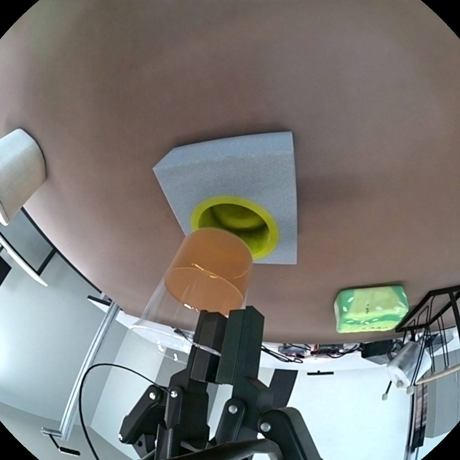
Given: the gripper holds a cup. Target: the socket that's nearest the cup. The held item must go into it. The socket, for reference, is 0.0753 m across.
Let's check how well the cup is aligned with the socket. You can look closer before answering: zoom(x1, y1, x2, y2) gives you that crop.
zoom(80, 200, 340, 460)
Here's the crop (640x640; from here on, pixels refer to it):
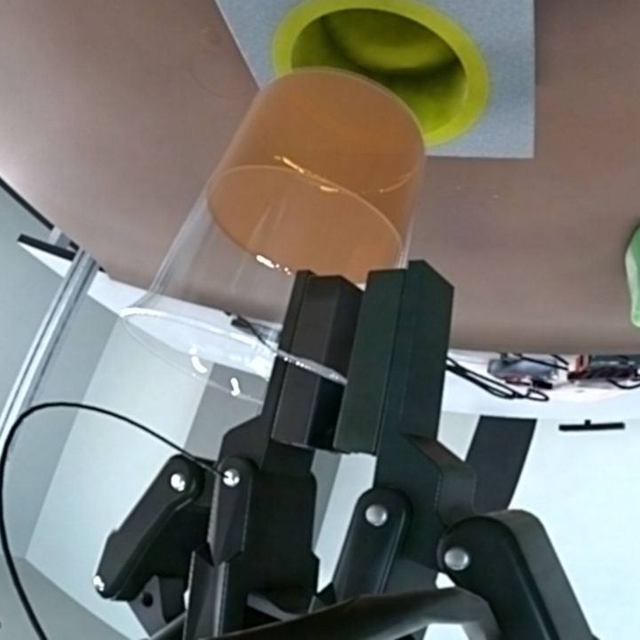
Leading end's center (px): [338, 132]
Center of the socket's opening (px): [377, 80]
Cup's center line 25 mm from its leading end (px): [319, 182]
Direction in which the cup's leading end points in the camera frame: [0.22, -0.63, 0.74]
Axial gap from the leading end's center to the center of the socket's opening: 28.9 mm
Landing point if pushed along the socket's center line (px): [357, 78]
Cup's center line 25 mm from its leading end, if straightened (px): [320, 186]
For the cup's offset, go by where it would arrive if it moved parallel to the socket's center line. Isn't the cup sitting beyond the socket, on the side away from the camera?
Yes
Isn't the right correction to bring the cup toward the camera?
Yes
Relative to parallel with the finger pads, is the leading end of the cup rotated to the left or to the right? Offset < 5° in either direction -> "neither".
neither
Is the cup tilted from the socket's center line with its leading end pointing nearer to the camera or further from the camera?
Further
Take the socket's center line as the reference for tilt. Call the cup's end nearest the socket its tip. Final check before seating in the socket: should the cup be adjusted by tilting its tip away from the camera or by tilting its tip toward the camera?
It should be adjusted by tilting its tip 5.5° toward the camera.
